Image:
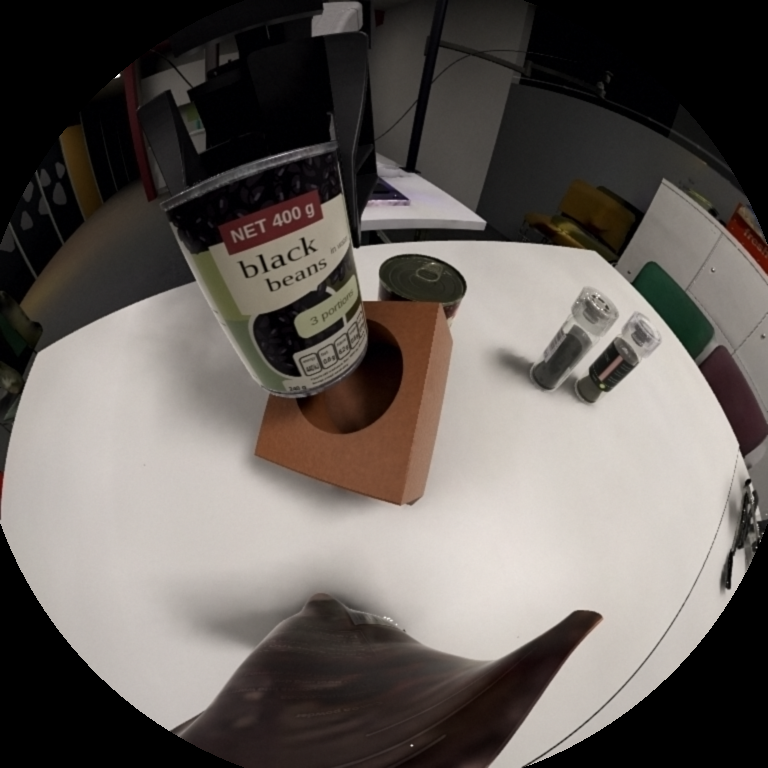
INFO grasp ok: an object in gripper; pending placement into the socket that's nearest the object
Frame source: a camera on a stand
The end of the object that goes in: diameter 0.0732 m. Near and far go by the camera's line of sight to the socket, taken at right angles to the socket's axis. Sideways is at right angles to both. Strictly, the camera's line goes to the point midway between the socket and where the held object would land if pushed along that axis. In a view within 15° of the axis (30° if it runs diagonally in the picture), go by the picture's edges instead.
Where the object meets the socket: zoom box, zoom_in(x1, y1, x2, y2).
zoom_in(50, 70, 510, 530)
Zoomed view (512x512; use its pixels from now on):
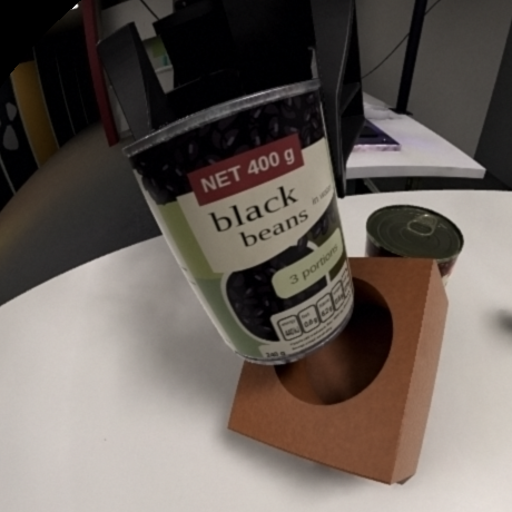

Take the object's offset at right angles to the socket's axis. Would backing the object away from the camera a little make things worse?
Yes

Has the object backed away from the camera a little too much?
Yes

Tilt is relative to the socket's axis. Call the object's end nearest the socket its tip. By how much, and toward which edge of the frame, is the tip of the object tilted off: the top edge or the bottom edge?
25° toward the bottom edge

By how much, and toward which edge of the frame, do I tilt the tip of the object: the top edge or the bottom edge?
25° toward the top edge

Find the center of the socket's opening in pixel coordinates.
(326, 336)

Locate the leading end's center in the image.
(287, 310)

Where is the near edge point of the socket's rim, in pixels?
(379, 372)

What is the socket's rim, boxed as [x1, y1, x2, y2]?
[272, 275, 392, 405]

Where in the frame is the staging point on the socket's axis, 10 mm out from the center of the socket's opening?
(317, 330)

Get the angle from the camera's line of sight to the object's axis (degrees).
50°

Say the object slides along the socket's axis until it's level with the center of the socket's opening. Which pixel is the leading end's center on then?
(304, 321)

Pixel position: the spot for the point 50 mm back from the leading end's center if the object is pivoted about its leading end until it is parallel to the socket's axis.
(222, 265)
